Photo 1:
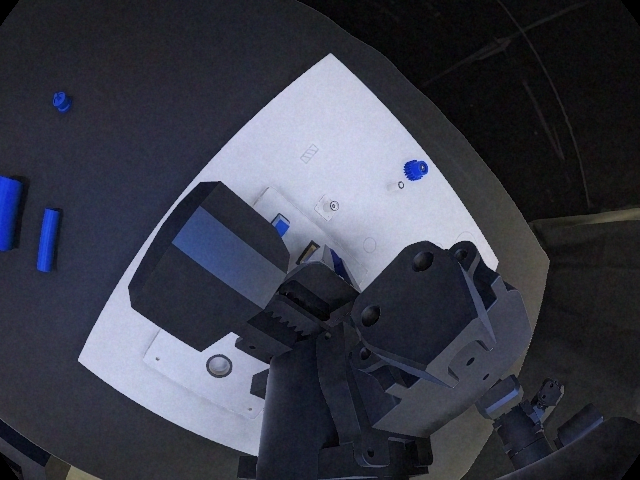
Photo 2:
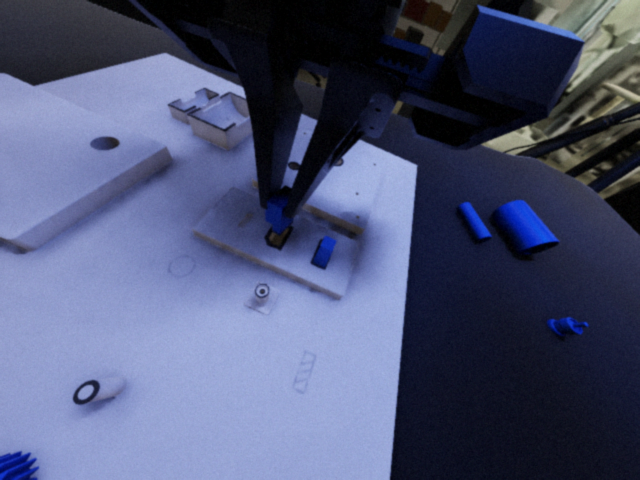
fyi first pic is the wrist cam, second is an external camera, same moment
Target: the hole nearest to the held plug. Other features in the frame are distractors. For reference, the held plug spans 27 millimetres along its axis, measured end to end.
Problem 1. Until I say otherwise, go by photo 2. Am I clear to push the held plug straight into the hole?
No. Swing the held plug's rear end 10° towards the camera, pivoting on its leading end. Move the held plug 2 mm left. Then guide it straight in.
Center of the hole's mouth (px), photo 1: [310, 256]
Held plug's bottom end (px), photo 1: [313, 257]
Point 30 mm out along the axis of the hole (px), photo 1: [325, 259]
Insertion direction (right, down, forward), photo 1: [-0.41, 0.00, 0.91]
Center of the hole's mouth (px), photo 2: [278, 234]
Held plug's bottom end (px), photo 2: [281, 226]
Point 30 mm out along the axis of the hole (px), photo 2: [281, 208]
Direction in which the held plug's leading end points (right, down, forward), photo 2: [-0.20, 0.65, 0.73]
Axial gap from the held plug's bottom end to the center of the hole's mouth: 10 mm
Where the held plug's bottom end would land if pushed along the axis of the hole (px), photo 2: [280, 234]
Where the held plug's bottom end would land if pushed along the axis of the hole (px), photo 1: [308, 256]
